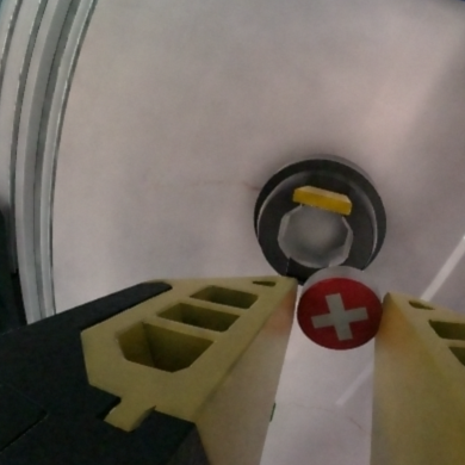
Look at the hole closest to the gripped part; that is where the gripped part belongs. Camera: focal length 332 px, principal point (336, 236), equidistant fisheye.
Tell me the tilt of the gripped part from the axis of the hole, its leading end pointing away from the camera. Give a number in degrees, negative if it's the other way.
+3.1

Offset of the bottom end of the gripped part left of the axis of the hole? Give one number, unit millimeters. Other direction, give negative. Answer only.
-11.3

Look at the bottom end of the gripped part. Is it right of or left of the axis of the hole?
Right
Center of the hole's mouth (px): (313, 243)
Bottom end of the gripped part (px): (340, 301)
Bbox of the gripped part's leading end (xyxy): [300, 265, 380, 333]
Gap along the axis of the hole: 31.0 mm
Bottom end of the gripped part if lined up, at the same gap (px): (300, 291)
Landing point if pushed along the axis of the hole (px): (344, 251)
